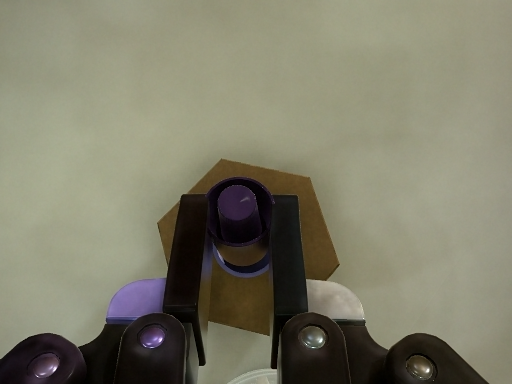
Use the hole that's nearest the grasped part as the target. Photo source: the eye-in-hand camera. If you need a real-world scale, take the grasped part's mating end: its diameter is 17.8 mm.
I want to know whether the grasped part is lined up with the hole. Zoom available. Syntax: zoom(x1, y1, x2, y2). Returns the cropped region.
zoom(170, 170, 320, 320)
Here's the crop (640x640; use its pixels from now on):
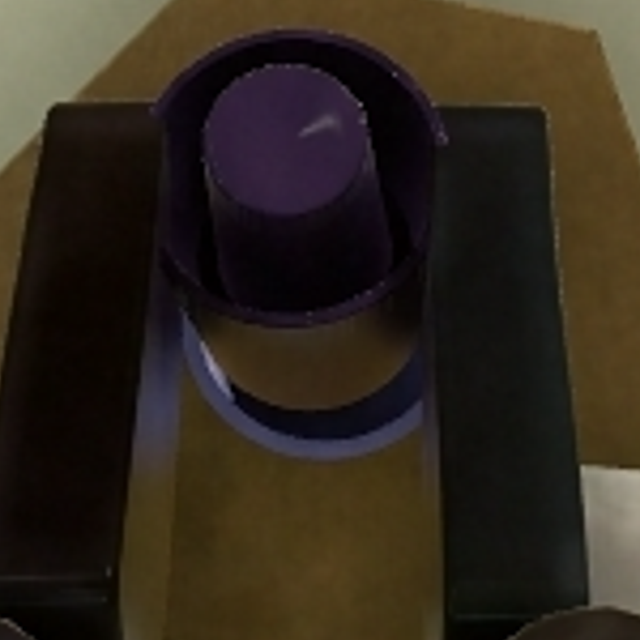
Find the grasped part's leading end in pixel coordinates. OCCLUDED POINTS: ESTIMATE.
[312, 298]
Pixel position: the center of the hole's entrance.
[326, 311]
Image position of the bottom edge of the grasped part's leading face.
[310, 413]
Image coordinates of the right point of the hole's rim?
[455, 310]
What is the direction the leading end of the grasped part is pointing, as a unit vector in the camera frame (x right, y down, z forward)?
[0.03, 0.40, 0.92]
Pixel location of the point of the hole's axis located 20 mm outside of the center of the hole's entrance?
[305, 256]
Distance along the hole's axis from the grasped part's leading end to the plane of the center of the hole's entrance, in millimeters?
Can't tell exactly when looking along the axis: roughly 9 to 26 mm. A side view would help.
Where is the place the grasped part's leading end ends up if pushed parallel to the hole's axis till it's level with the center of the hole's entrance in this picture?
[327, 335]
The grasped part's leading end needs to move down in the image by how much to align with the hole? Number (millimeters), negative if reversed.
-2
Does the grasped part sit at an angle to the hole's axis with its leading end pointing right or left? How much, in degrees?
Left, 1°
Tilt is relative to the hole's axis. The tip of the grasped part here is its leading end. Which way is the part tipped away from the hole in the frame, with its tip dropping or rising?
dropping
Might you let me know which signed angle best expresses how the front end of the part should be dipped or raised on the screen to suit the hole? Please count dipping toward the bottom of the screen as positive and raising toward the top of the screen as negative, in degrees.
-8°
